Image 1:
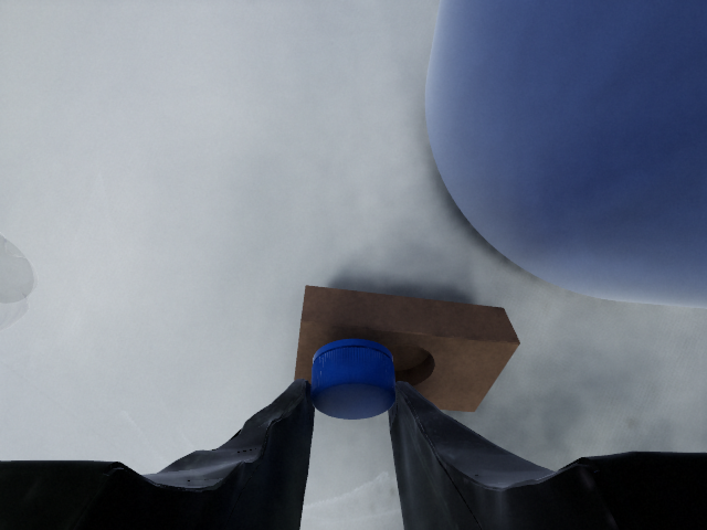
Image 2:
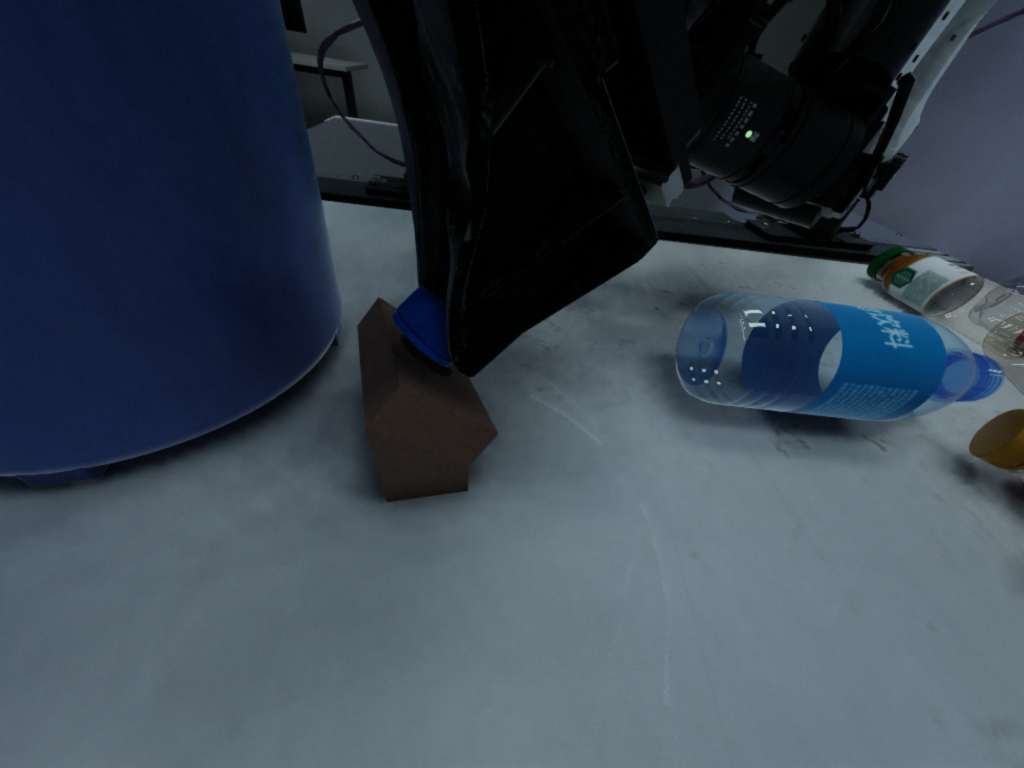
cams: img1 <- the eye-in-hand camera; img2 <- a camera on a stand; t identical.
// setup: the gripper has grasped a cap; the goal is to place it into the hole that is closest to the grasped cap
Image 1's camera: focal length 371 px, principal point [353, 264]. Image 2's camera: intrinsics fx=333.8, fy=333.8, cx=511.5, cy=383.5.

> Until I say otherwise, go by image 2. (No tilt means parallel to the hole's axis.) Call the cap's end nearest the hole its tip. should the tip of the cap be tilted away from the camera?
yes

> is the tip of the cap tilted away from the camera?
no

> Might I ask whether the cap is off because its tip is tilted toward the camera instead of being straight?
Yes

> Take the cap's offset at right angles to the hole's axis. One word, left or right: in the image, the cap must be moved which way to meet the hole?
right

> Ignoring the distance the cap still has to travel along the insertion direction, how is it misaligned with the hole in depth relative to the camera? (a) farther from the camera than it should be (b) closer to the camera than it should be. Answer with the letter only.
b

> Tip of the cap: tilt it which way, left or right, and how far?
6° to the right
